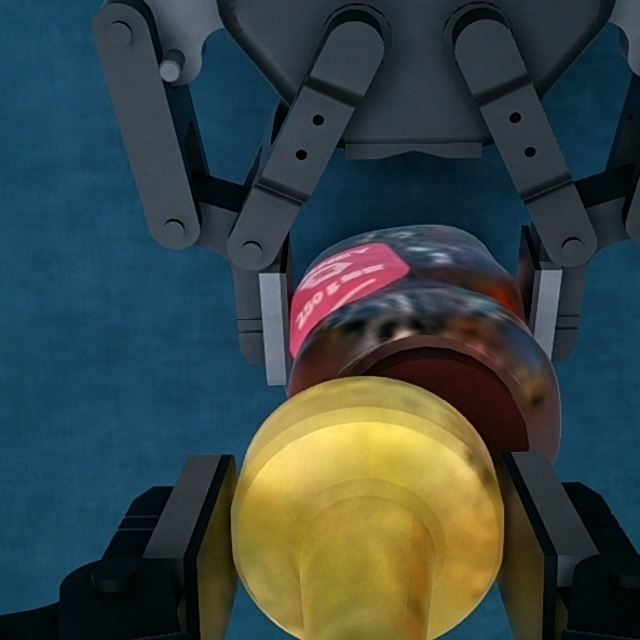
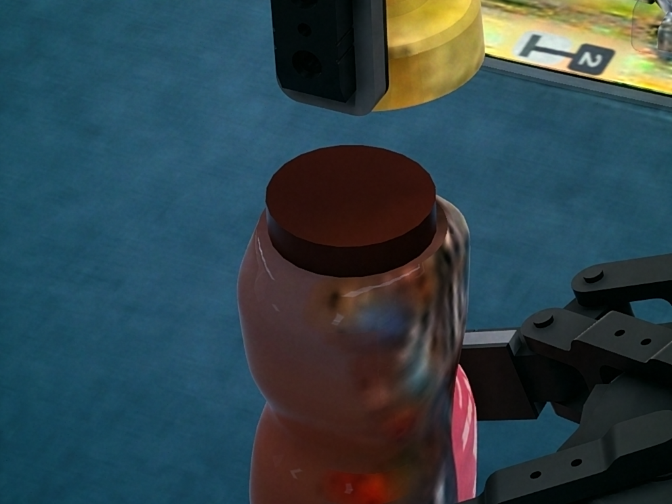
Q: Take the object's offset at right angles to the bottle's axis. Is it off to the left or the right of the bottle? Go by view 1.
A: left
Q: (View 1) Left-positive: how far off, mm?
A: 12.5 mm
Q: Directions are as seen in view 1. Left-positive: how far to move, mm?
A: -12.5 mm
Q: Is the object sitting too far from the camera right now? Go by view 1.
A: No
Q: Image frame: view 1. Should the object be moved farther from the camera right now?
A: Yes
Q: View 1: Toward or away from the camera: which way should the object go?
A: Away from the camera
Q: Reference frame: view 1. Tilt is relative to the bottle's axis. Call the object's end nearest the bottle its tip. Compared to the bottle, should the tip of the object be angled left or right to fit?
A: Left.
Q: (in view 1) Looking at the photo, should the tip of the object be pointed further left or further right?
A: It should be pointed further left.
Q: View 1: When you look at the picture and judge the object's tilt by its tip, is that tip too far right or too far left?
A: The tip is too far right.
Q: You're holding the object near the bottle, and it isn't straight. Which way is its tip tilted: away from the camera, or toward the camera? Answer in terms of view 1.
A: toward
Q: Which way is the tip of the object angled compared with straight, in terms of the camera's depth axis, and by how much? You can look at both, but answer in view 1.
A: Toward the camera, 4°
